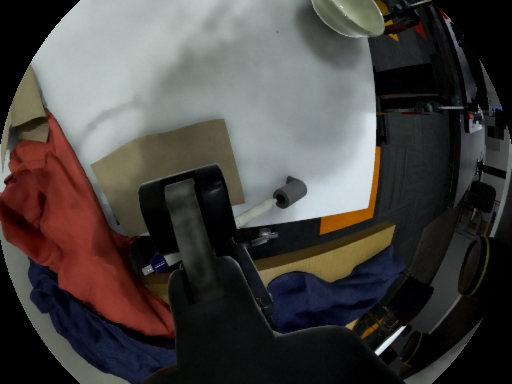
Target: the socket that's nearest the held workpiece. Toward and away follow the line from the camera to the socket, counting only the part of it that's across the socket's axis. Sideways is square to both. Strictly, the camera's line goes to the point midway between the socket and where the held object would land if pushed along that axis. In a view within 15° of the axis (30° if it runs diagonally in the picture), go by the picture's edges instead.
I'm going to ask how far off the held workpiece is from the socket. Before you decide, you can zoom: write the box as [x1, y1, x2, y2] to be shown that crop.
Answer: [240, 160, 340, 260]
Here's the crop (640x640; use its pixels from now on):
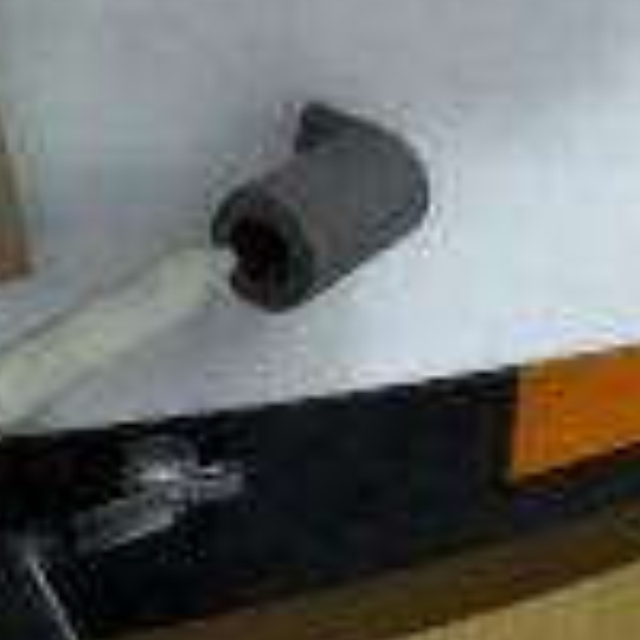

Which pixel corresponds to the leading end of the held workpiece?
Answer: (231, 256)

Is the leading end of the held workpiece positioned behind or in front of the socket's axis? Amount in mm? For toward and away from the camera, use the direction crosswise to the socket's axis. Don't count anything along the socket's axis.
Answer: Behind, 2 mm

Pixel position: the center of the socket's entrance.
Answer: (260, 251)

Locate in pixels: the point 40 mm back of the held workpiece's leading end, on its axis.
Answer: (44, 363)

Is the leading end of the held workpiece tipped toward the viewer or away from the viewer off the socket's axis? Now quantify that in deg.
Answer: Toward, 3.9 degrees

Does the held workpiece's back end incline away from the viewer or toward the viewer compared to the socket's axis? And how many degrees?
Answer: Away, 3.9 degrees

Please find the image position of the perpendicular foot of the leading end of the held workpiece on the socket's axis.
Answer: (244, 261)

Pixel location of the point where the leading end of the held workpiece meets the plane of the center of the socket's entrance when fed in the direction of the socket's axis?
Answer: (247, 247)

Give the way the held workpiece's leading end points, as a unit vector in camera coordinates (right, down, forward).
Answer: [0.74, -0.36, 0.57]

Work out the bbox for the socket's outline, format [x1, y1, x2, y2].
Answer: [232, 217, 289, 285]
